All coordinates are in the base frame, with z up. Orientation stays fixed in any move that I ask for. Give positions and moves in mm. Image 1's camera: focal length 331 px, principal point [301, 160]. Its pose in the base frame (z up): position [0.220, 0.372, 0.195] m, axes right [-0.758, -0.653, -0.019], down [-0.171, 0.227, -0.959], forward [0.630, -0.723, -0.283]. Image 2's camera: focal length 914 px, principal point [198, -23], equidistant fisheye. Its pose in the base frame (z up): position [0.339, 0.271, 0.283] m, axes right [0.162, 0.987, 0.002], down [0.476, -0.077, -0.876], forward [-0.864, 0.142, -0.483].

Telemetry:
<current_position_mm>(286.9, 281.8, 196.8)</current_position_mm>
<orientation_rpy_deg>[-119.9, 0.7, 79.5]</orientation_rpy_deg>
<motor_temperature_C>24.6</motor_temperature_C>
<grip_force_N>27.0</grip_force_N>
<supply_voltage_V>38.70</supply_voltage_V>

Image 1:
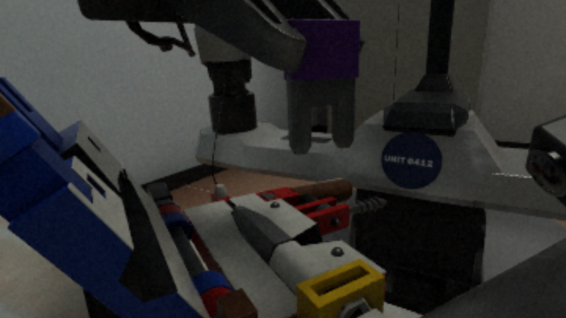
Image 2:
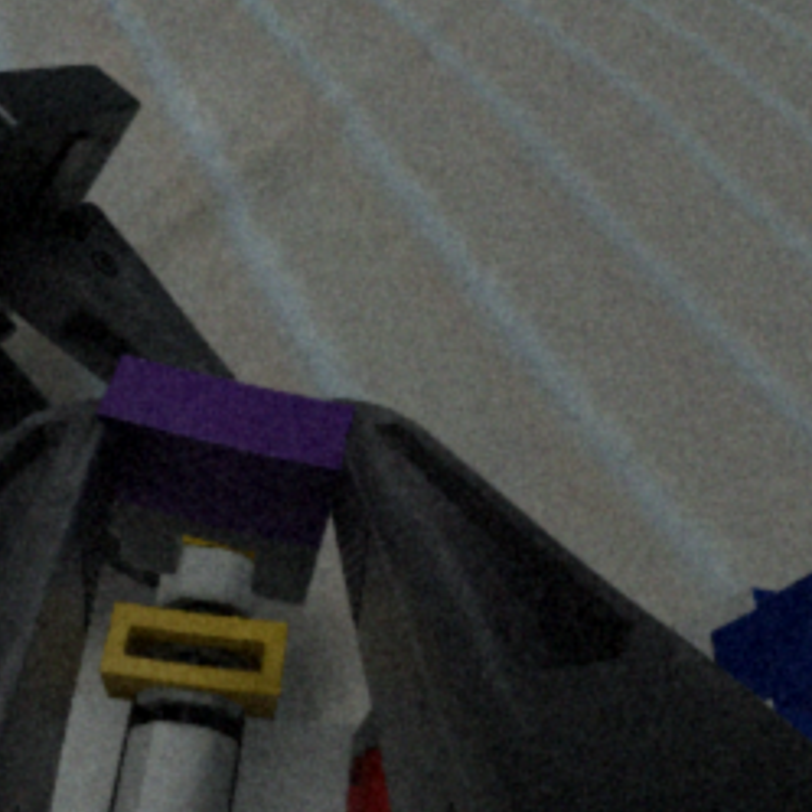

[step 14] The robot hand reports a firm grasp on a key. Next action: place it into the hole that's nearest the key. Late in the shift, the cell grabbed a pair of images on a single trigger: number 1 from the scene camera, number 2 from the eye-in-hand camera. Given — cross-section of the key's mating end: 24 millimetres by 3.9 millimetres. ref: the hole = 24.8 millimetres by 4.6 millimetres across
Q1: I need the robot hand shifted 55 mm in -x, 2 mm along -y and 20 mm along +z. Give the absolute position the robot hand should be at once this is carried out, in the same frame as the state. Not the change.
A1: (231.9, 279.8, 216.8)
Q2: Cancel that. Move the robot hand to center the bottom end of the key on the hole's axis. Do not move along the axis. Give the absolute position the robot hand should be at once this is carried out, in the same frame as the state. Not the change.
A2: (279.3, 280.2, 196.8)
